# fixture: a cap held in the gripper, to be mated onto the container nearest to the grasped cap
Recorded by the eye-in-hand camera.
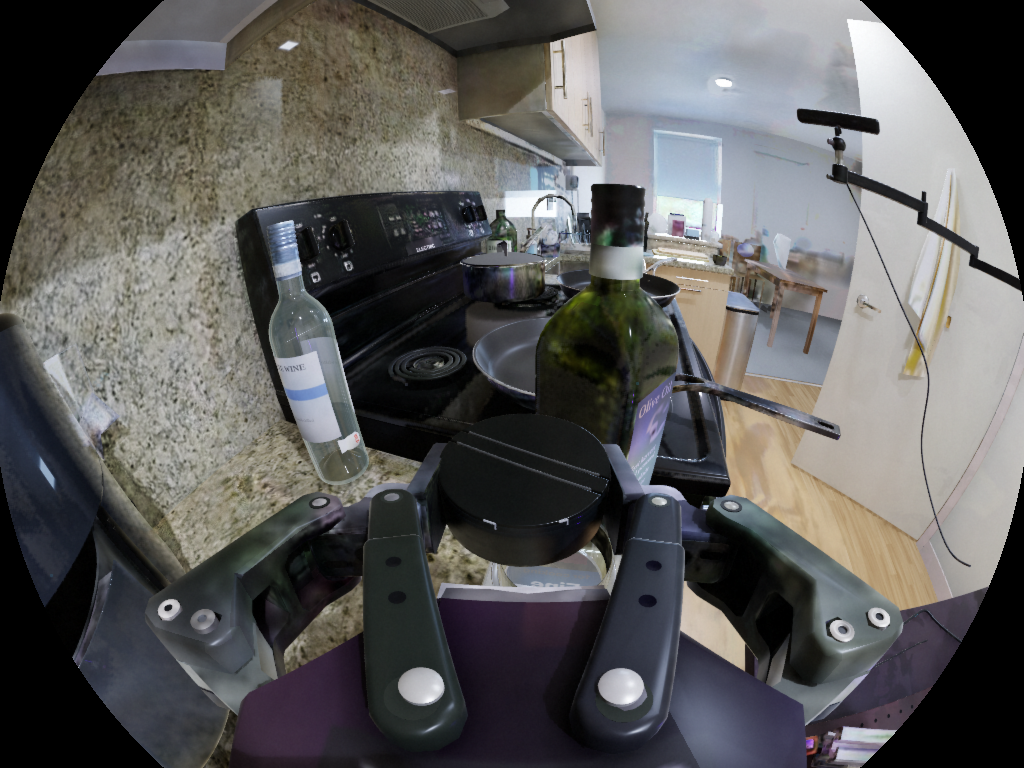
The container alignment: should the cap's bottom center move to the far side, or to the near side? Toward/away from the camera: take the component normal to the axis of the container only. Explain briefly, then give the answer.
Bottom at (524, 502), container at (556, 550)
Gap along the axis ≈ 35.7 mm
Pushed straight on, it lands at (524, 557)
Its miss has a component of 8.1 px to the near side
Scale that way ≈ 1.9 px/mm
Offset = 8.1 / 1.9 = 4.3 mm
So: Far side

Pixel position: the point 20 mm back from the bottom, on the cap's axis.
(524, 458)

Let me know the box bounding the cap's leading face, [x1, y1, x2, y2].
[444, 453, 603, 567]

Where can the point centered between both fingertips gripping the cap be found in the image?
(525, 467)

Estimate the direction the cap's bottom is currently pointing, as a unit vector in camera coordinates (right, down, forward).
[0.02, 0.89, 0.46]

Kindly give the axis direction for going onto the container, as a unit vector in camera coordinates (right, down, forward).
[0.03, 0.88, 0.48]

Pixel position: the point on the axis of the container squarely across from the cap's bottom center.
(561, 494)

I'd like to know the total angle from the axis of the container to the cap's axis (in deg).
1°
